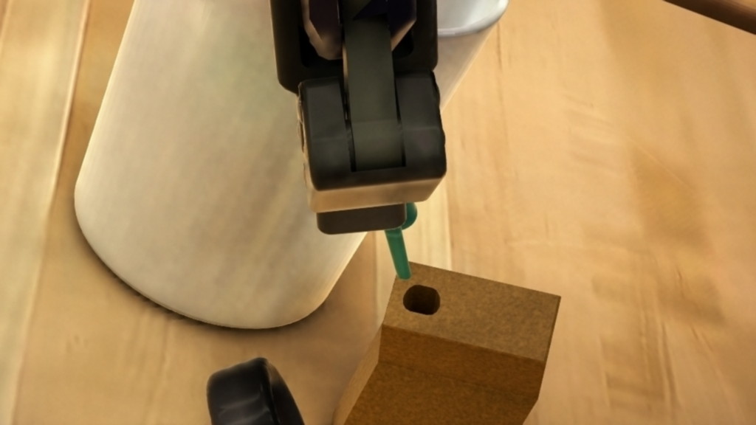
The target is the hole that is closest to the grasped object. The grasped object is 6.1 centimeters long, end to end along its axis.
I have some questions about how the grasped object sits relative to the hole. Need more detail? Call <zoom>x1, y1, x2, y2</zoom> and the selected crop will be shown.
<zoom>330, 220, 470, 360</zoom>
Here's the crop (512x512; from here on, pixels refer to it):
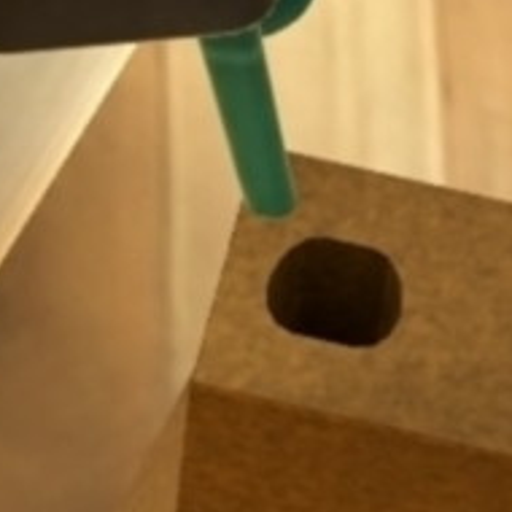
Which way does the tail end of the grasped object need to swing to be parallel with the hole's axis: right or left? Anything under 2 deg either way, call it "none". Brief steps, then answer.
Leading end at (273, 211)
20 mm back along its center line: (238, 62)
If it were straight, that would be at (291, 52)
The difference has a component of 51.8 px left
At about 14.53 px/mm, that's 51.8 / 14.53 = 3.6 mm
Its tail end leans asin(3.6 / 20) = 10° that way, so its leading end points right
Answer: Right
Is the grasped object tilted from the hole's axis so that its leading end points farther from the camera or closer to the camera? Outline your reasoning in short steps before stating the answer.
Leading end at (273, 211)
20 mm back along its center line: (238, 62)
If it were straight, that would be at (291, 52)
The difference has a component of 13.1 px closer to the camera
At about 11.99 px/mm, that's 13.1 / 11.99 = 1.1 mm
Its tail end leans asin(1.1 / 20) = 3° that way, so its leading end points farther from the camera
Answer: Farther
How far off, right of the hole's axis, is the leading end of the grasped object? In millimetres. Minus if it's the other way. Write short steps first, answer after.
Leading end at (273, 211), hole at (336, 291)
Gap along the axis ≈ 12.8 mm
Pushed straight in, it lands at (261, 307)
Its miss has a component of 72.0 px left
Scale that way ≈ 13.82 px/mm
Offset = 72.0 / 13.82 = 5.2 mm
Answer: -5.2
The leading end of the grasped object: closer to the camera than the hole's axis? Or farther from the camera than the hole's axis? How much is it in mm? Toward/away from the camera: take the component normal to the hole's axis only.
2.2 mm closer
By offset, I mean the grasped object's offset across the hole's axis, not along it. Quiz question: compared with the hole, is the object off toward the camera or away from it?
Toward it
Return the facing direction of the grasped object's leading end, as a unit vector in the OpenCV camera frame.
[0.13, 0.54, 0.83]
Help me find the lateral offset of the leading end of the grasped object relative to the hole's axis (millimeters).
5.6
